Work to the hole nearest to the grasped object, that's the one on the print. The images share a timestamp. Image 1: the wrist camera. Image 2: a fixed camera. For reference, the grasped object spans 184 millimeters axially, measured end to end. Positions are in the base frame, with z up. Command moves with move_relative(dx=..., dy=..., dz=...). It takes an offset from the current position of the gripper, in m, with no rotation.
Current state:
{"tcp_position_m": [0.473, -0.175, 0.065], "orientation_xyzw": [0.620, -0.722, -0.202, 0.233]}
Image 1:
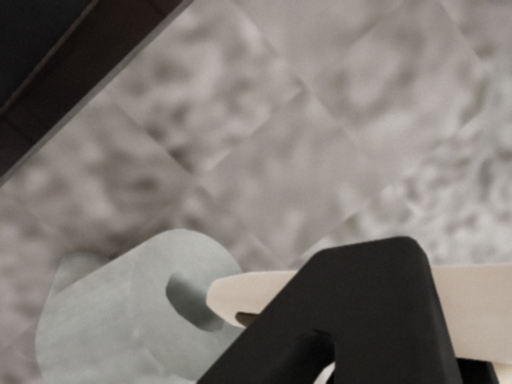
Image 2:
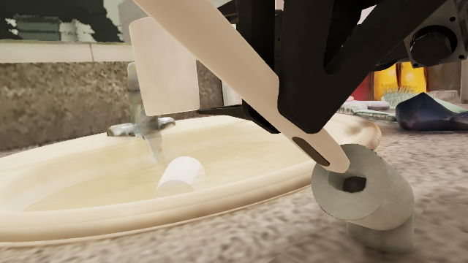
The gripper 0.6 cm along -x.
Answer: move_relative(dx=-0.006, dy=0.000, dz=0.000)
